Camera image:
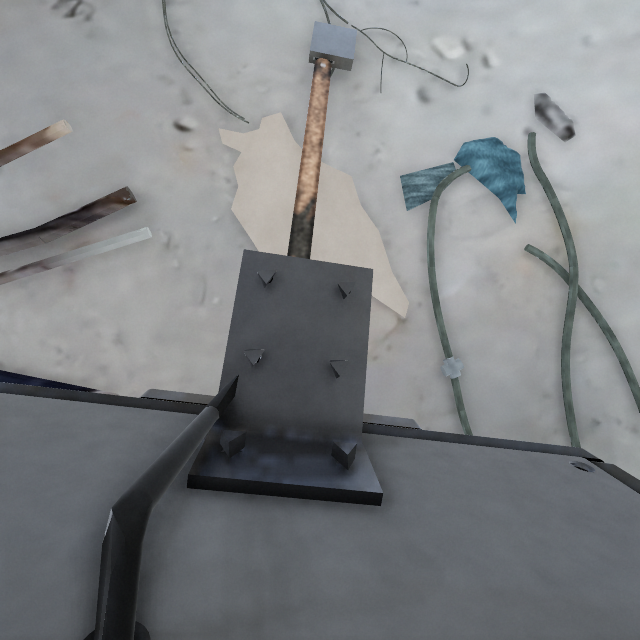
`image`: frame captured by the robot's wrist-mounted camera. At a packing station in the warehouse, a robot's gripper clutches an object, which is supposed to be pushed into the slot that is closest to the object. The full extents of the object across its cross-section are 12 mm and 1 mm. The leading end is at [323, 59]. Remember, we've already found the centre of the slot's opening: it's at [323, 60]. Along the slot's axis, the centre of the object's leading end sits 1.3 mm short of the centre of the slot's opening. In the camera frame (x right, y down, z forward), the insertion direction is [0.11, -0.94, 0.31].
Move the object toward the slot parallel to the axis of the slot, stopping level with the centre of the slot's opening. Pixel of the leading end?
[324, 58]
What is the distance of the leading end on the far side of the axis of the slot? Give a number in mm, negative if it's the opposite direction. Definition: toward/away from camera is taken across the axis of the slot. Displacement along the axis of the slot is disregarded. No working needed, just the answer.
-1.7
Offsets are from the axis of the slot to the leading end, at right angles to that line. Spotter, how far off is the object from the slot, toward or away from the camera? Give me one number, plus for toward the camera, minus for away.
+1.7 mm
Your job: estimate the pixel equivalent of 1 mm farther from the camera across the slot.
1.3
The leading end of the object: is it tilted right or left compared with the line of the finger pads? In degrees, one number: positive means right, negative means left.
0
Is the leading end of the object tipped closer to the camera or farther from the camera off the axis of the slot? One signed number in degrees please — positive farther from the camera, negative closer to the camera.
7
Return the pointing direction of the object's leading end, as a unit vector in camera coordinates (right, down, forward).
[0.08, -0.90, 0.43]
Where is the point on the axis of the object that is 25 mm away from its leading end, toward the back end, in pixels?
[320, 82]
